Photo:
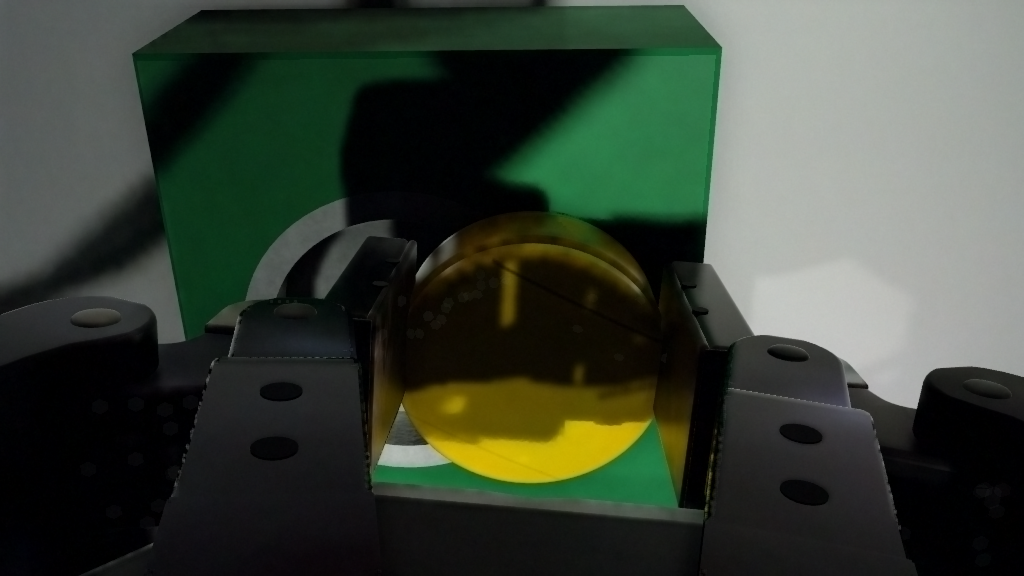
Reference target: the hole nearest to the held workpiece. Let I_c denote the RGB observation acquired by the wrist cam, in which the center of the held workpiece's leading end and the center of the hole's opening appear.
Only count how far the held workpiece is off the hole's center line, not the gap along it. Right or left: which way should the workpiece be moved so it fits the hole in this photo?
left
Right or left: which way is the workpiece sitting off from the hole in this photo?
right
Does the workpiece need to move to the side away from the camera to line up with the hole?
Yes
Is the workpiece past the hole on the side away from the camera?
No
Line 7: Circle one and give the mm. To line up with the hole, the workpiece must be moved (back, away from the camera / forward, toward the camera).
Back, away from the camera, 5 mm
